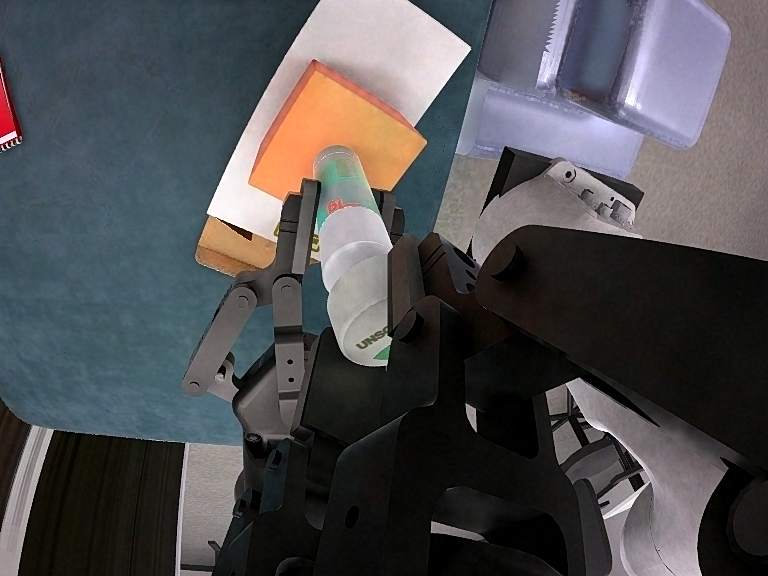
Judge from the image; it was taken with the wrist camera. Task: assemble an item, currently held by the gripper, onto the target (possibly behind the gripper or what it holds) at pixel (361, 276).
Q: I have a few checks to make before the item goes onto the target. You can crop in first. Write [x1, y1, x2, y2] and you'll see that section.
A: [290, 180, 480, 370]
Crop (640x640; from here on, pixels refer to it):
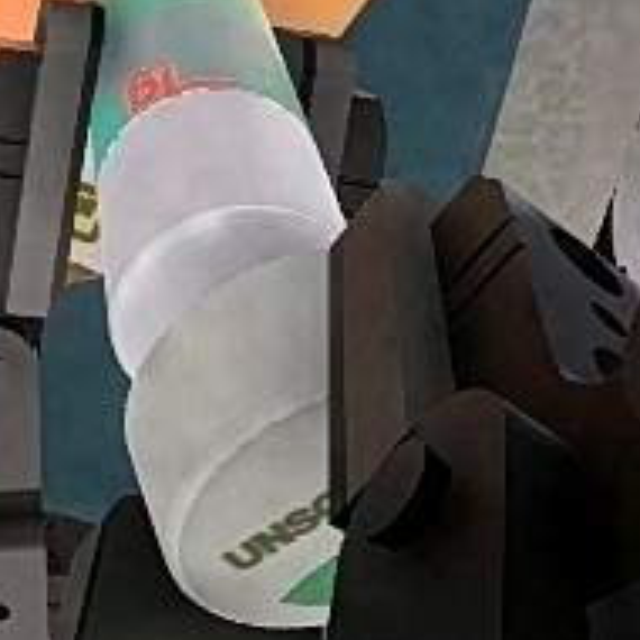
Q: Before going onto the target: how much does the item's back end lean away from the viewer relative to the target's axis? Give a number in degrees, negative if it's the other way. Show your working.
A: If it were straight, the item would be seen about 41° from end-on
It's seen about 49° from end-on
Its back end leans 49 - 41 = 8° away from the viewer, so its leading end points toward the viewer
Answer: 8
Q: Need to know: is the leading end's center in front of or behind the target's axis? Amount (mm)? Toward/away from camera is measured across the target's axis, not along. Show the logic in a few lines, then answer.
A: Leading end at [306, 391], target at [241, 324]
Gap along the axis ≈ 12.5 mm
Pushed straight on, it lands at [283, 305]
Its miss has a component of 8.1 px toward the viewer
Scale that way ≈ 8.56 px/mm
Offset = 8.1 / 8.56 = 0.9 mm
Answer: In front, 0.9 mm
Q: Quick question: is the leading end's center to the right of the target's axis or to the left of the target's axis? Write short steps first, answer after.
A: Leading end at [306, 391], target at [241, 324]
Gap along the axis ≈ 12.5 mm
Pushed straight on, it lands at [283, 305]
Its miss has a component of 44.6 px to the right
Scale that way ≈ 10.81 px/mm
Offset = 44.6 / 10.81 = 4.1 mm
Answer: Right
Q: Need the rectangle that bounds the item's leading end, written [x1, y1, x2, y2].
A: [124, 244, 478, 514]
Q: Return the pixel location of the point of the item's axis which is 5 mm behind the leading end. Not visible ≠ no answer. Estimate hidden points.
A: [324, 433]
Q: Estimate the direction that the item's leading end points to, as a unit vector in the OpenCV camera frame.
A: [-0.31, -0.68, 0.67]
